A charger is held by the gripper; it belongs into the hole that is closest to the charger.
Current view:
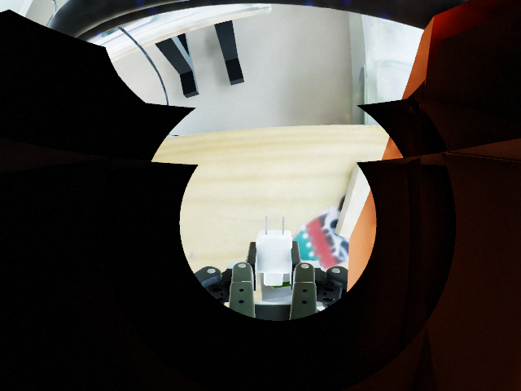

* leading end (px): x=273, y=284
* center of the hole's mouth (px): x=281, y=284
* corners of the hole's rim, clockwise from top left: x=271, y=283, x=290, y=280, x=292, y=285, x=272, y=288
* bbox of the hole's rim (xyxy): [271, 280, 292, 288]
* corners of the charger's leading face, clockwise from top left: x=264, y=281, x=282, y=282, x=282, y=286, x=263, y=285
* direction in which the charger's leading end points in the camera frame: [-0.01, 0.99, 0.12]
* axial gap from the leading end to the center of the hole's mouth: 4.7 mm
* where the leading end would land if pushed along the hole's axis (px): x=273, y=289
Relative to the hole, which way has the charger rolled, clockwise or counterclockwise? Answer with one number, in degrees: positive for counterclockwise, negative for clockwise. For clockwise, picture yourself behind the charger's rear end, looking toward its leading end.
-7.0
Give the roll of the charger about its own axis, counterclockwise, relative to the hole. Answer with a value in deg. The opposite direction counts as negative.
-7.0
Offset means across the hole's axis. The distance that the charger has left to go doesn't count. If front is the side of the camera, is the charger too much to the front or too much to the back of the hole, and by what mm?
Too much to the front, 6.0 mm.
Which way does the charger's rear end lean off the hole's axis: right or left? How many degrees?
right, 7.8 degrees
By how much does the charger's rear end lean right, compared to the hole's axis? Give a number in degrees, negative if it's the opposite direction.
7.8
